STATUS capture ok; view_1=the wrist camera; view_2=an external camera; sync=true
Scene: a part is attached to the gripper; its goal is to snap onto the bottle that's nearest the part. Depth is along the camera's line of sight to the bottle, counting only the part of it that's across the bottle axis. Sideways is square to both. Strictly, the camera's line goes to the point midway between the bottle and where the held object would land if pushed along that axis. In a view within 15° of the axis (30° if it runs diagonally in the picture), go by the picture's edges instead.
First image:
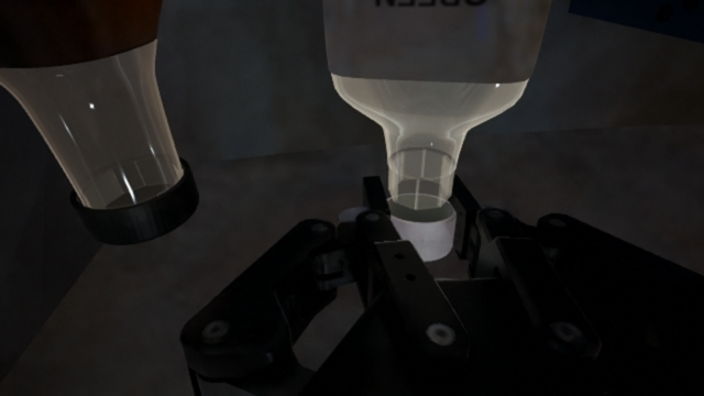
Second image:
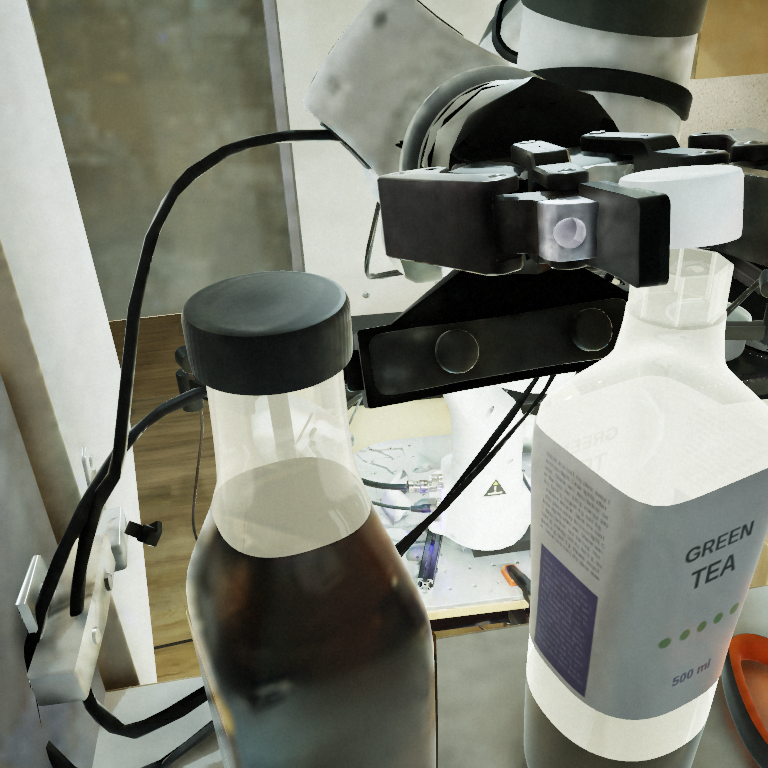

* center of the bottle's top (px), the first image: (419, 192)
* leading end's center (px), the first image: (418, 207)
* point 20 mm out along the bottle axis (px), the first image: (415, 230)
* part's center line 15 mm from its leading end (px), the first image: (416, 239)
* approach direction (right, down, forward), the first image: [-0.03, -0.82, -0.57]
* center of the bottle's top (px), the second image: (682, 261)
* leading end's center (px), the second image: (678, 237)
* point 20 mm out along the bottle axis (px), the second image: (693, 186)
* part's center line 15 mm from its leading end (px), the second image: (679, 179)
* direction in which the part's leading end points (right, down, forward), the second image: [0.12, 0.94, 0.32]
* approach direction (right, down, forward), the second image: [0.05, 0.87, 0.49]
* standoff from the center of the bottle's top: 6 mm
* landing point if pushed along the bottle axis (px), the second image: (676, 258)
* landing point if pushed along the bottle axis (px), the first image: (419, 196)
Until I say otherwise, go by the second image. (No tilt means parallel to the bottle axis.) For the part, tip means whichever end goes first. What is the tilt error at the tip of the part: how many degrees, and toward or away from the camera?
8° toward the camera
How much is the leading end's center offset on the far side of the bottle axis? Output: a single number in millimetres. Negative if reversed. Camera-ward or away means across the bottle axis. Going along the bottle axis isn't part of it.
2
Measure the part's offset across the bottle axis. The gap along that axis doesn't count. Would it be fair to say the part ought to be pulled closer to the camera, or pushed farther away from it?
pulled
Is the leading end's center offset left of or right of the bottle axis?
left
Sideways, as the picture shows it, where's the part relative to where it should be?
Too far left
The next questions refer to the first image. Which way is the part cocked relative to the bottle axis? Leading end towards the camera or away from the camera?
away
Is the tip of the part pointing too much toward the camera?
No
